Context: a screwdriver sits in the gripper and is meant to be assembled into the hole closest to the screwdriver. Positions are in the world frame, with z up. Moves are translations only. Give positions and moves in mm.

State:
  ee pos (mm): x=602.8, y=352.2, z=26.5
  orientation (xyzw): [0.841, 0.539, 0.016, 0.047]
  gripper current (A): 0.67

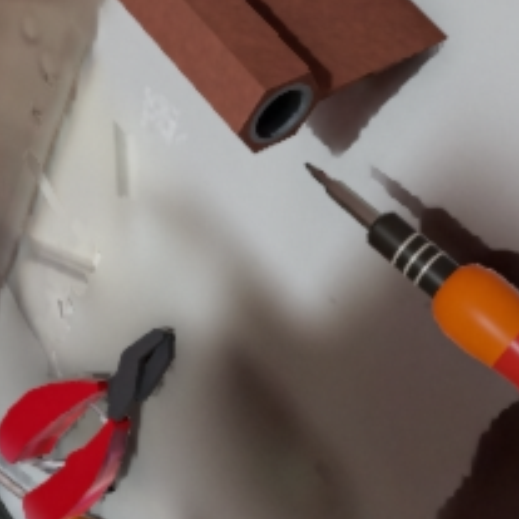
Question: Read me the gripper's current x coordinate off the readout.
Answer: 602.8 mm
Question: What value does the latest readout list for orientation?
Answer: [0.841, 0.539, 0.016, 0.047]
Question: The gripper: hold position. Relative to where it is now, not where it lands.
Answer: x=0.0, y=0.0, z=0.0
